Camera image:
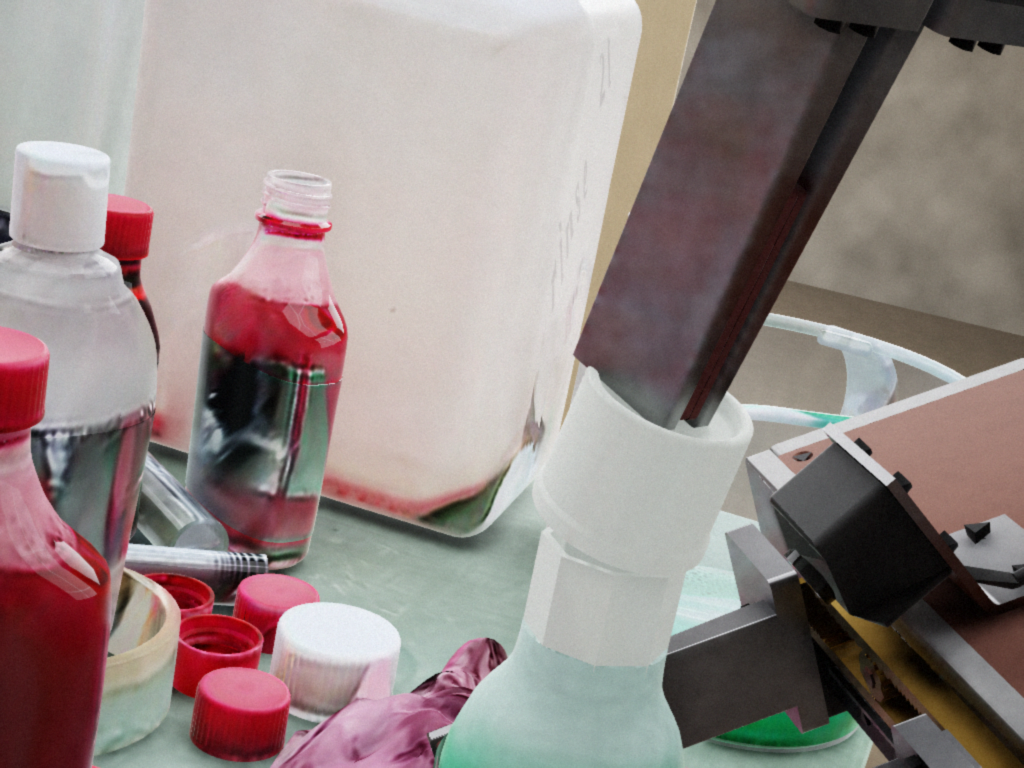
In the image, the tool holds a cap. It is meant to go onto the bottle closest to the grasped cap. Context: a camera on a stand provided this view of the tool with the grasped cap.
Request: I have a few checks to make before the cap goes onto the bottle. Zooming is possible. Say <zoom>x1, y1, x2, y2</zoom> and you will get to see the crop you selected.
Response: <zoom>460, 320, 800, 660</zoom>
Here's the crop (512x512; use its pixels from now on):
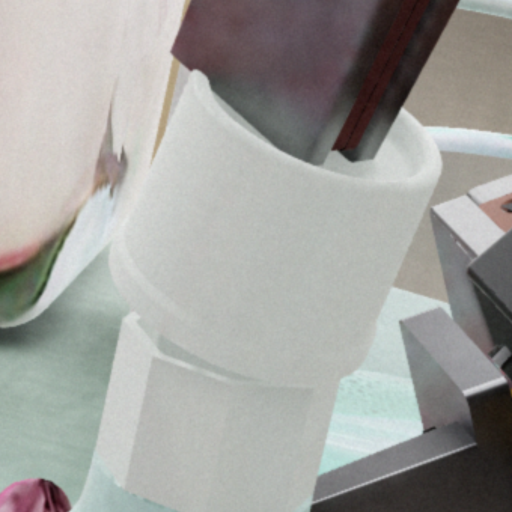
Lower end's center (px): (234,309)
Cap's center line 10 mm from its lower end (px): (266,236)
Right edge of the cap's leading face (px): (363,359)
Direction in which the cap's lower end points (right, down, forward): [-0.33, 0.85, 0.42]
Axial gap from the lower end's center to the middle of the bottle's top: 5 mm
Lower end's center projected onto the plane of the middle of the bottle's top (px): (225,351)
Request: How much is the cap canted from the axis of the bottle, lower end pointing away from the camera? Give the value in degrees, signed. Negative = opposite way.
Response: 7
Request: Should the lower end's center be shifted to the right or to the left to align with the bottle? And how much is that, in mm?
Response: 1 mm right
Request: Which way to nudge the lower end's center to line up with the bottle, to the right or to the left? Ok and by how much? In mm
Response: 1 mm right
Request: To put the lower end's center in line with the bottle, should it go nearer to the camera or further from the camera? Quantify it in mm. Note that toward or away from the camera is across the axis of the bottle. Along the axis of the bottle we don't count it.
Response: 4 mm further
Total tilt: 12°
